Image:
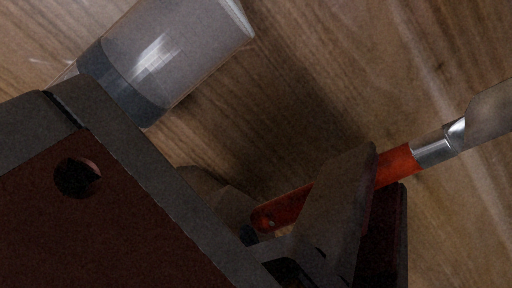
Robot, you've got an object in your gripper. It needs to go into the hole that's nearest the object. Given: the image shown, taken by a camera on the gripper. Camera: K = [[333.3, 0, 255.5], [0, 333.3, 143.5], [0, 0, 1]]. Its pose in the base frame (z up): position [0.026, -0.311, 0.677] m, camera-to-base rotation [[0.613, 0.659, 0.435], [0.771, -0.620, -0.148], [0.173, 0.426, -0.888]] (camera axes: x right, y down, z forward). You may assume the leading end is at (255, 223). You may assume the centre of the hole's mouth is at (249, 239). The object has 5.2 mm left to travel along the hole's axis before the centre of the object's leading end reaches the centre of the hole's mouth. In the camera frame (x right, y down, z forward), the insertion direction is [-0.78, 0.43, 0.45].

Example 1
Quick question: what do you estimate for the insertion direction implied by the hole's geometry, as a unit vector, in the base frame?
[0.00, -0.94, -0.35]

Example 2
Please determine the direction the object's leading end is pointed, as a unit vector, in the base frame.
[0.10, -0.89, -0.44]

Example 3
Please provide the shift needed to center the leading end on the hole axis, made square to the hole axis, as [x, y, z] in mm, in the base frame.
[3.2, -2.0, 5.5]

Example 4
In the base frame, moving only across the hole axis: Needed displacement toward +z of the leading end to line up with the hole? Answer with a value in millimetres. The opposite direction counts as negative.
5

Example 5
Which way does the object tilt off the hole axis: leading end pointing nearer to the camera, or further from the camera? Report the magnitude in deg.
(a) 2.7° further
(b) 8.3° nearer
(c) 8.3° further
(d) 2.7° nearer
c

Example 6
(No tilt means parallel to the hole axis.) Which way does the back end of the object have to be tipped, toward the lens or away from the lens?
Away from the lens

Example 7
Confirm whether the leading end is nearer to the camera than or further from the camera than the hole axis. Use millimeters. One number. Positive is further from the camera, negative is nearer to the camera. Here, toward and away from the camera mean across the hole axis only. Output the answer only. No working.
2

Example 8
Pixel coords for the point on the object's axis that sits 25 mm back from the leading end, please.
(292, 207)

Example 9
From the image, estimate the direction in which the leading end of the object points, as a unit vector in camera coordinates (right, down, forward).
[-0.70, 0.43, 0.57]

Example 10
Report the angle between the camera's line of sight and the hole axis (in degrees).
55.6

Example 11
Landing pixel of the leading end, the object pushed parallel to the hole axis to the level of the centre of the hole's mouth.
(247, 226)

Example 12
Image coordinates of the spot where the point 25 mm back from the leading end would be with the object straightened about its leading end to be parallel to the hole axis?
(296, 206)
